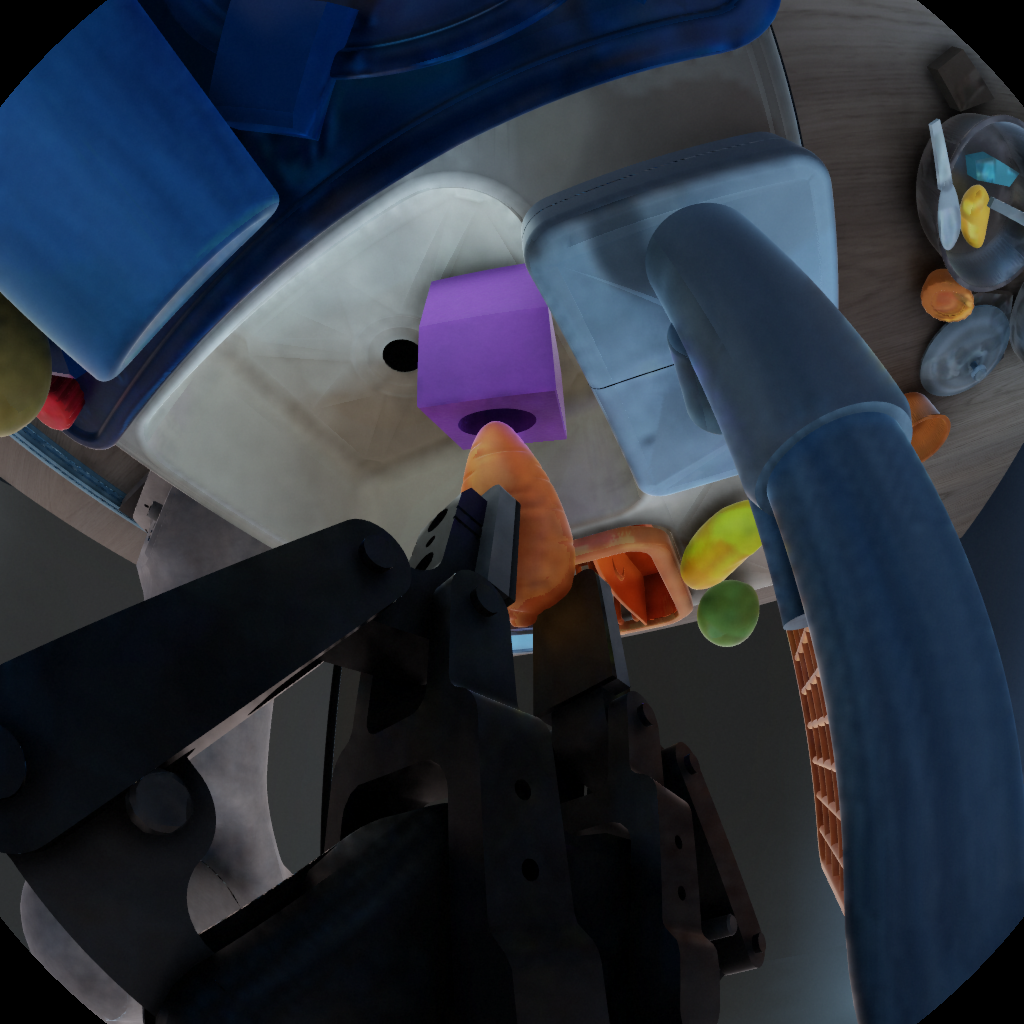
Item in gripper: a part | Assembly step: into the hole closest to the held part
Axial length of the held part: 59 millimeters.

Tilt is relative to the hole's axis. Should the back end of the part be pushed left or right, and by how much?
Left, 6°

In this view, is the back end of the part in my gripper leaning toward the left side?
No

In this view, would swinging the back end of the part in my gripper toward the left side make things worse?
No

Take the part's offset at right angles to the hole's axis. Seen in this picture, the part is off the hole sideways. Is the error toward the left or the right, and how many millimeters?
Toward the left, 0.7 mm

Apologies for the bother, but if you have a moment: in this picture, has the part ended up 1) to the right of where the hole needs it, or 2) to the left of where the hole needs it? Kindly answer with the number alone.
2

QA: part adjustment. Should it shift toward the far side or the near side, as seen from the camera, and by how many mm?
Far side, 17.6 mm

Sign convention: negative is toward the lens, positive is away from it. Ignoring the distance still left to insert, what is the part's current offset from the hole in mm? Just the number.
-17.6

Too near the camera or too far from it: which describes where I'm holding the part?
Too near the camera.

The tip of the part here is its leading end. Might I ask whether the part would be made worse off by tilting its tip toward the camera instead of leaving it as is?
No

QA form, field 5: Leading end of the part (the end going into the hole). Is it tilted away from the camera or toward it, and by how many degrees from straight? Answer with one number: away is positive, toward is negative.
7°

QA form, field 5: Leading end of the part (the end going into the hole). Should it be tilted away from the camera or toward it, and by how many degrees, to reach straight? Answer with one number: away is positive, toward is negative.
-7°
